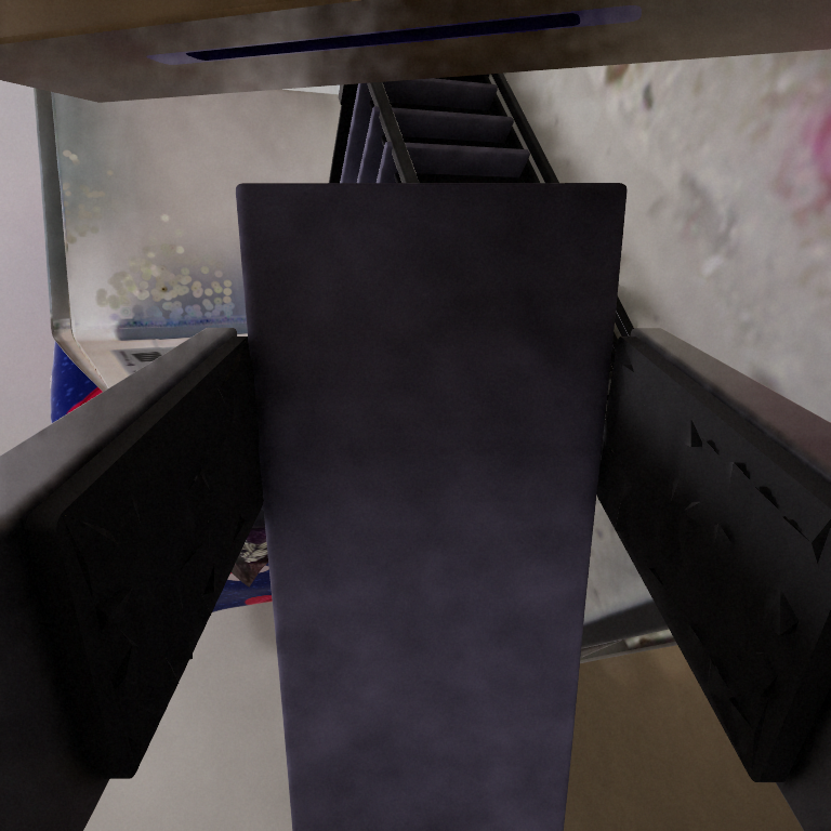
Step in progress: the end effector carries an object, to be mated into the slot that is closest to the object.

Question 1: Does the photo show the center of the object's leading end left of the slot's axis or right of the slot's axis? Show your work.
Leading end at [431, 183], slot at [364, 40]
Gap along the axis ≈ 15.4 mm
Pushed straight in, it lands at [433, 35]
Its miss has a component of 69.2 px right
Scale that way ≈ 8.81 px/mm
Offset = 69.2 / 8.81 = 7.9 mm
So: Right

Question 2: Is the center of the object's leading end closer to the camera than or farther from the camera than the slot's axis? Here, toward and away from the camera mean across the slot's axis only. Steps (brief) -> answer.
Leading end at [431, 183], slot at [364, 40]
Gap along the axis ≈ 15.4 mm
Pushed straight in, it lands at [433, 35]
Its miss has a component of 6.3 px closer to the camera
Scale that way ≈ 2.66 px/mm
Offset = 6.3 / 2.66 = 2.4 mm
So: Closer

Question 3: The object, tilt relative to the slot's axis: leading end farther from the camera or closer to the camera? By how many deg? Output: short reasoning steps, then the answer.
Leading end at [431, 183]
50 mm back along its center line: [429, 550]
If it were straight, that would be at [426, 546]
The difference has a component of 4.3 px closer to the camera
At about 3.68 px/mm, that's 4.3 / 3.68 = 1.2 mm
Its rear end leans asin(1.2 / 50) = 1° that way, so its leading end points farther from the camera
So: Farther, 1 deg

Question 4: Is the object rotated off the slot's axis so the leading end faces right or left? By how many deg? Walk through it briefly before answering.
Leading end at [431, 183]
50 mm back along its center line: [429, 550]
If it were straight, that would be at [426, 546]
The difference has a component of 2.5 px right
At about 6.78 px/mm, that's 2.5 / 6.78 = 0.4 mm
Its rear end leans asin(0.4 / 50) = 0° that way
So: 0 deg

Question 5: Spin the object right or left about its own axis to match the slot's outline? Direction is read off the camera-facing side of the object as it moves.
Left

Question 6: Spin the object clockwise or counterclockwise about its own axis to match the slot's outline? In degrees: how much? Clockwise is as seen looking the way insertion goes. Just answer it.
Counterclockwise, 20 deg
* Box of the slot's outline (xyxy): [195, 15, 579, 58]
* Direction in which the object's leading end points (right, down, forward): [0.00, -0.95, -0.30]
